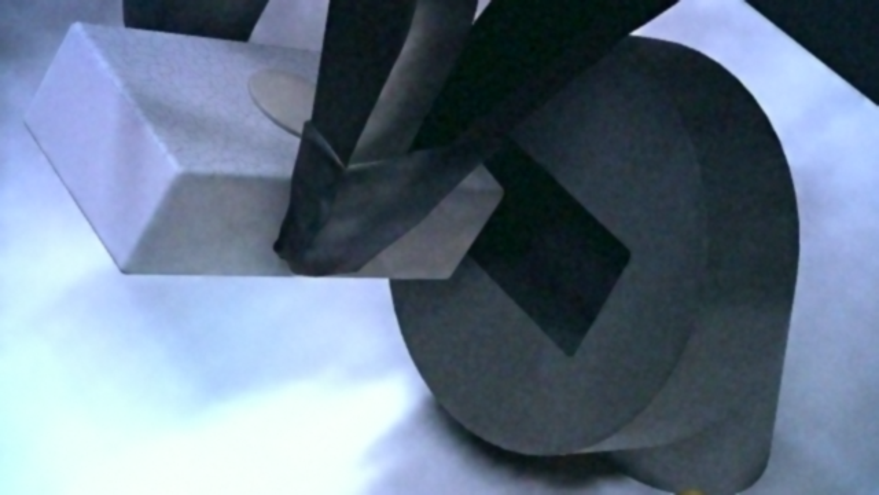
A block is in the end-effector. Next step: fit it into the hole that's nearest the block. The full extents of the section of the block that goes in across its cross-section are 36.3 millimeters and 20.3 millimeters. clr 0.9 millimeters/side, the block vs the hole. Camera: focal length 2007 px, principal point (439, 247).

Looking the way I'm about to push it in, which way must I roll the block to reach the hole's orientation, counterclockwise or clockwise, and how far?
Counterclockwise, 6°.
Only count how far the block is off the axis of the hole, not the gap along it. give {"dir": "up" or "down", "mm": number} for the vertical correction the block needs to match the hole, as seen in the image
{"dir": "down", "mm": 11.3}
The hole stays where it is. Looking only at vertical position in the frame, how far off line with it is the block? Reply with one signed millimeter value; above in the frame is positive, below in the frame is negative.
+11.3 mm
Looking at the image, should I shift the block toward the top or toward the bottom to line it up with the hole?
Shift it toward the bottom of the image.
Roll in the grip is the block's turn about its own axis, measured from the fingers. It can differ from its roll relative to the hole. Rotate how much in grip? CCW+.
+6°
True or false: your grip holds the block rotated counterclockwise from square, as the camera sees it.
False
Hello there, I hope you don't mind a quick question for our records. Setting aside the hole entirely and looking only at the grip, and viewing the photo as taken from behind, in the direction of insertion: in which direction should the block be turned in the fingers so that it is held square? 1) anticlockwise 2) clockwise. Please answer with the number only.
1
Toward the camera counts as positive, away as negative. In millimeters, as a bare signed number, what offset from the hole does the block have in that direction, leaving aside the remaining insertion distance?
-19.9
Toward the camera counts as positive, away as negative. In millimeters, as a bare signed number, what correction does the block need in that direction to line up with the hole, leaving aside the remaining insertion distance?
19.9
